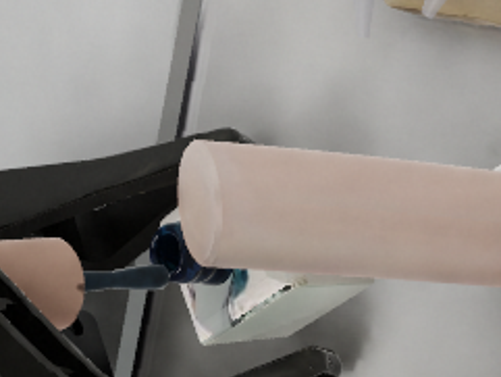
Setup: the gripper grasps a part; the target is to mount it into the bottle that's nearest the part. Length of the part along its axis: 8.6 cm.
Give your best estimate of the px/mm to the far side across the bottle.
3.3
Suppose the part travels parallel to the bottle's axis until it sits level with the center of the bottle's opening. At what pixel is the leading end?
(186, 275)
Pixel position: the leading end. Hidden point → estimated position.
(165, 276)
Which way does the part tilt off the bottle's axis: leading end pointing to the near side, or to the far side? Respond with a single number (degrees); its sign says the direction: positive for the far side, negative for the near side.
3
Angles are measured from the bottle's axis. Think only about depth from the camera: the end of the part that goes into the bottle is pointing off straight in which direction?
Away from the camera
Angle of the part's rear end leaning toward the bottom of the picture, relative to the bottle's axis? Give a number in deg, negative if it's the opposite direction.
1
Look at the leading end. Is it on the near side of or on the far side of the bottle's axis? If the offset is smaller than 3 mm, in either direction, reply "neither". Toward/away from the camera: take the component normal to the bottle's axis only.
near side
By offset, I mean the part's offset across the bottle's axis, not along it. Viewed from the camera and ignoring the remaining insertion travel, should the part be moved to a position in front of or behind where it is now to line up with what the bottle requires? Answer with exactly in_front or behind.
behind
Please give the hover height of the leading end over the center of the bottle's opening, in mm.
5
